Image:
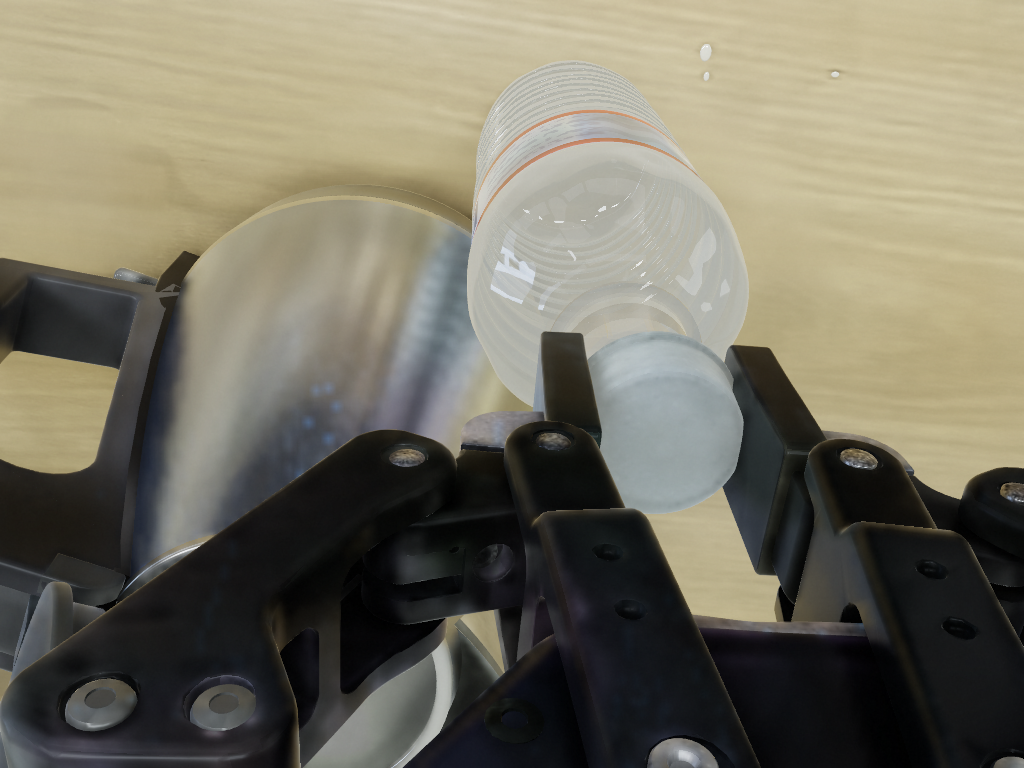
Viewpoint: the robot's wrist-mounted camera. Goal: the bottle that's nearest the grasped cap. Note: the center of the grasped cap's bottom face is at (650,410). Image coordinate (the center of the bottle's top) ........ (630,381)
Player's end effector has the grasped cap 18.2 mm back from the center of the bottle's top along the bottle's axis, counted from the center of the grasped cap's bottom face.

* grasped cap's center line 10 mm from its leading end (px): (659,439)
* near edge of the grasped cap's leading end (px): (629,334)
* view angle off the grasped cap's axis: 29°
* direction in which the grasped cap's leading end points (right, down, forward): [-0.02, -0.44, 0.90]
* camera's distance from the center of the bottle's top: 18.6 cm
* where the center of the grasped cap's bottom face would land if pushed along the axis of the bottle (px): (637,364)
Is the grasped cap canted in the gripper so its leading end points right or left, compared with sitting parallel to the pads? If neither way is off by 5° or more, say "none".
none
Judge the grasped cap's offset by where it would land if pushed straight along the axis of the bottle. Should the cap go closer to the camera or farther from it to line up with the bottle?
Farther
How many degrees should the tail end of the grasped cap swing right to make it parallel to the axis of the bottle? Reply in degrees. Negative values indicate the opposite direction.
0
